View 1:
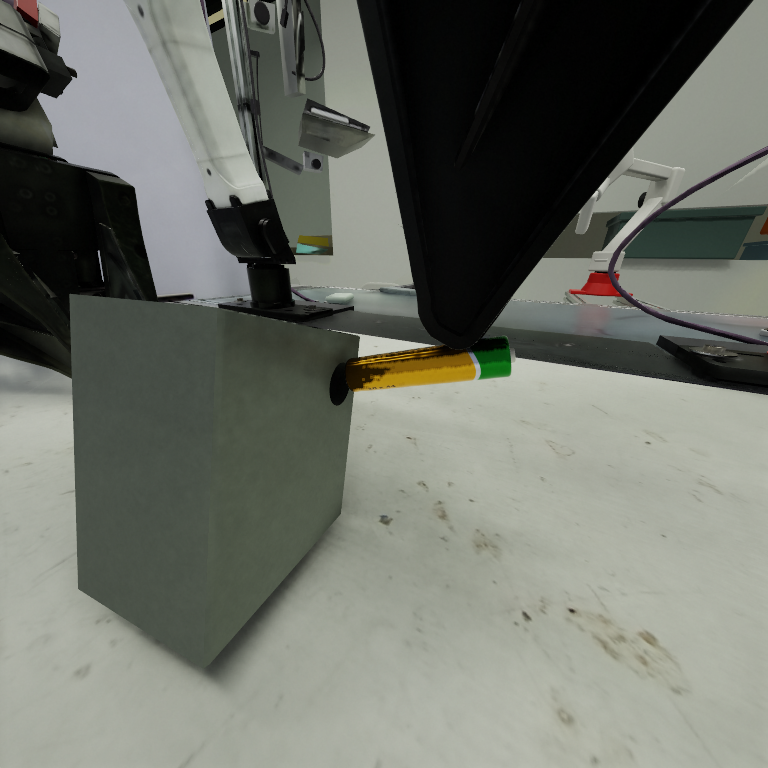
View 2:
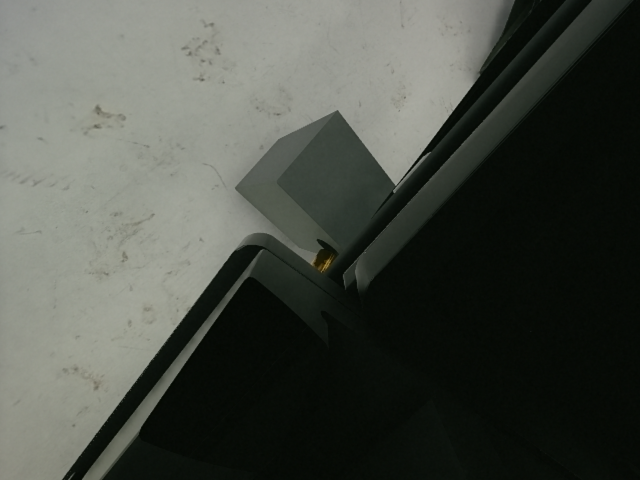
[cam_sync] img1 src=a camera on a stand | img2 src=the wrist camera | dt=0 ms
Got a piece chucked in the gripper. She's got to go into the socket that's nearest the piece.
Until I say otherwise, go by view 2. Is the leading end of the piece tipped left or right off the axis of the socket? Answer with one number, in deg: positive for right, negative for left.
-5

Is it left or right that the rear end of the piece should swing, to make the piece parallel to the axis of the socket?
left

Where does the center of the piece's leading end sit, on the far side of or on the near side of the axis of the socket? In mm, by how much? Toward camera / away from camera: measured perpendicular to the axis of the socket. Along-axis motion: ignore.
near side, 1.9 mm

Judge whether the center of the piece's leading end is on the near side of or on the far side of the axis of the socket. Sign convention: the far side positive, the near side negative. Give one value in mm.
-1.9

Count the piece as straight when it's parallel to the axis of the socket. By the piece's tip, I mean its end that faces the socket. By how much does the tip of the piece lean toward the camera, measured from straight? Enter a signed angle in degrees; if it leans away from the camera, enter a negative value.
-14°

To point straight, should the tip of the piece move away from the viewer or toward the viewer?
toward
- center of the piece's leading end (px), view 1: [352, 375]
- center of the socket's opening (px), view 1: [340, 384]
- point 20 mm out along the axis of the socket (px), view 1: [405, 395]
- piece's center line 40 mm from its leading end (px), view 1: [496, 357]
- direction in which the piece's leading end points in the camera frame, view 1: [-0.93, 0.10, 0.36]
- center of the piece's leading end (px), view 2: [329, 255]
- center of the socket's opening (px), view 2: [328, 247]
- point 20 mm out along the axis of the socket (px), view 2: [301, 283]
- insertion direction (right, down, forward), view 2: [0.59, -0.77, 0.23]
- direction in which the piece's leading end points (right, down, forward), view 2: [0.47, -0.75, 0.46]
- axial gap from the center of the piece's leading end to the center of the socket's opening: 2.7 mm
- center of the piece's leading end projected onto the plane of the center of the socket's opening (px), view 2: [333, 250]
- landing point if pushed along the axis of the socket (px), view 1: [343, 374]

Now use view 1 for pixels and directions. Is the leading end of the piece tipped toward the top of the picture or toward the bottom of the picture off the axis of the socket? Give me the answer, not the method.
down

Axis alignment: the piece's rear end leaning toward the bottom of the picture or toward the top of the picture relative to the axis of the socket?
up
